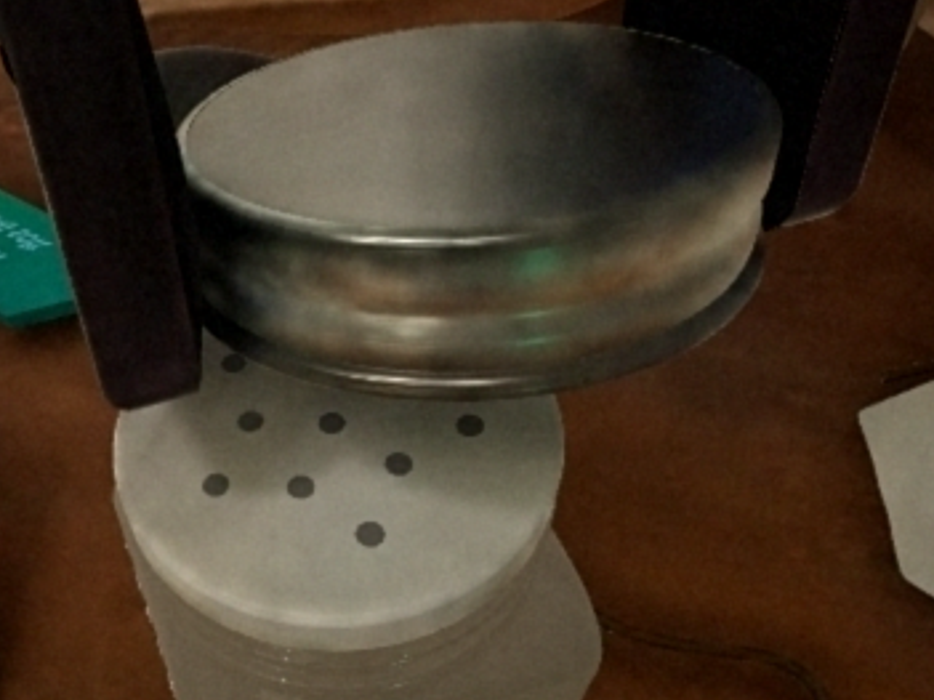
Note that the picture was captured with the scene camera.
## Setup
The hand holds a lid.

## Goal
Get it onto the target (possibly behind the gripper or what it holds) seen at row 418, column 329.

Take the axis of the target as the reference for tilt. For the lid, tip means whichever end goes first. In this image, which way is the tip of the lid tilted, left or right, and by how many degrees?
Right, 3 degrees

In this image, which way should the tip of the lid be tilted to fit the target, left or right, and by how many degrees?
Left, 3 degrees

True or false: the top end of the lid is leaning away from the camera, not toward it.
True

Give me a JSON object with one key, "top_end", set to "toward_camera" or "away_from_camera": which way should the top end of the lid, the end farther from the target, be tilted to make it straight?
{"top_end": "toward_camera"}

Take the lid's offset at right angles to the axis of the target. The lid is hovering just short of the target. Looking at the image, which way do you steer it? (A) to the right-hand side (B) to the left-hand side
B

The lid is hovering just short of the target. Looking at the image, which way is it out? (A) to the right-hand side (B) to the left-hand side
A

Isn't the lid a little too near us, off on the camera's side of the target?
No
